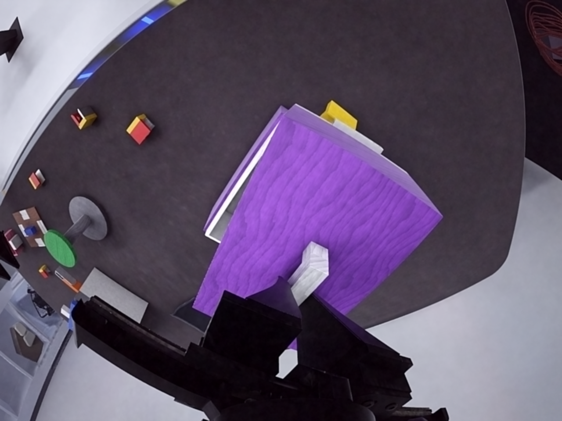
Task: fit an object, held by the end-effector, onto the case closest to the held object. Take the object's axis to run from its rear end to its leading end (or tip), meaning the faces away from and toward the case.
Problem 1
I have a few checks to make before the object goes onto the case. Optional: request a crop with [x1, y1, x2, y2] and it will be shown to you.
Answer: [150, 0, 500, 350]
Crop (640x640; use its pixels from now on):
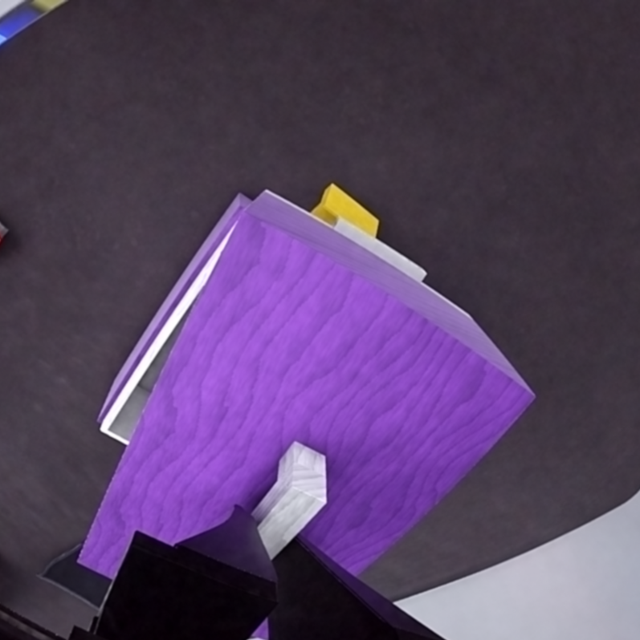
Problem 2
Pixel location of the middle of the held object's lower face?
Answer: [277, 401]
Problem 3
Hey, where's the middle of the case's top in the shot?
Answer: [230, 379]
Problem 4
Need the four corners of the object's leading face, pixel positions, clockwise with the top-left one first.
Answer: [271, 178], [475, 305], [277, 544], [122, 472]
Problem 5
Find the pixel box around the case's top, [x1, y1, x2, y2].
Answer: [99, 219, 381, 493]
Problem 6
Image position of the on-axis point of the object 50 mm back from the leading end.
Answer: [268, 464]
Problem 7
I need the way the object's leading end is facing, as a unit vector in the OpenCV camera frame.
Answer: [0.14, -0.48, 0.86]
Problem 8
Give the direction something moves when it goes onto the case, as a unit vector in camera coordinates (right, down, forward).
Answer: [0.00, -0.52, 0.85]
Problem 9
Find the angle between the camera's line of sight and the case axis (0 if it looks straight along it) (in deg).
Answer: 31°
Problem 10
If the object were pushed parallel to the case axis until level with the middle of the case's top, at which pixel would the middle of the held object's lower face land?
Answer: [271, 356]
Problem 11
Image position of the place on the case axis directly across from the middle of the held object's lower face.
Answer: [228, 427]
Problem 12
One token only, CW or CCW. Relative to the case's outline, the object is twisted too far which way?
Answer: CCW
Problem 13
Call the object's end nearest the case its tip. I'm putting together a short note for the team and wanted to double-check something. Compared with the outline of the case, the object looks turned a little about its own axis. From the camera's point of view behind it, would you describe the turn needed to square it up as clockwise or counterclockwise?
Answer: Clockwise
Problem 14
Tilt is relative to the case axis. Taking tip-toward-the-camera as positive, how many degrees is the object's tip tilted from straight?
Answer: -3 degrees
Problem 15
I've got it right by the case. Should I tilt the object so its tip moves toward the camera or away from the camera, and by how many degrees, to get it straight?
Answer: Tip toward the camera, 3°
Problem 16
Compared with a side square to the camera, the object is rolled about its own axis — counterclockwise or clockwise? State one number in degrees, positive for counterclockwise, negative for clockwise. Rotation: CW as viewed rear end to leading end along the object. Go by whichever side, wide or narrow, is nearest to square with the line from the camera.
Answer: -23
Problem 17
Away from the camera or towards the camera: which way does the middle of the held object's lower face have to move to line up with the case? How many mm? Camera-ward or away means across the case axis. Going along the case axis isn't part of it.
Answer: Away, 14.5 mm
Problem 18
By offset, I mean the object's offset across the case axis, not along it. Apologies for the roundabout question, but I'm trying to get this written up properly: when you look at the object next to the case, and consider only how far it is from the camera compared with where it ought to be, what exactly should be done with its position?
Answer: Move it farther from the camera
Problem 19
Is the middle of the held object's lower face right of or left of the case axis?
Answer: Right
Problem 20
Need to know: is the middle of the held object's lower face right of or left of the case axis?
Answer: Right
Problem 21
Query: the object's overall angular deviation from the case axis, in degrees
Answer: 8°
